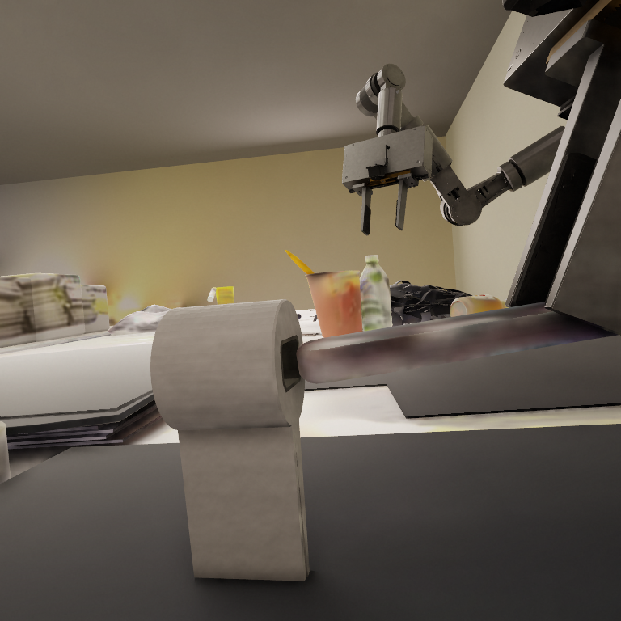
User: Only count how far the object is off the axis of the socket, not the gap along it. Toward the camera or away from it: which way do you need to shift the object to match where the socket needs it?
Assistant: Toward
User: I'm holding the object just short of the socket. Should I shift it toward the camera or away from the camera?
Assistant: I should shift it toward the camera.
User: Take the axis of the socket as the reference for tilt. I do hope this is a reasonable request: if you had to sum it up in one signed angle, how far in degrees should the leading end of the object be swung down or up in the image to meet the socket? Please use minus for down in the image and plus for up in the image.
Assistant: +6°
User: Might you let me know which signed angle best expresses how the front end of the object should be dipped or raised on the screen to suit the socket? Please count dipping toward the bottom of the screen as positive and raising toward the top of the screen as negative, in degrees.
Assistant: -6°
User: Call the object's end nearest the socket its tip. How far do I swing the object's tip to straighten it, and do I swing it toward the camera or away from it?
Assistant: 11°, away from the camera
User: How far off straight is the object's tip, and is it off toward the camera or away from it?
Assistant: 11°, toward the camera
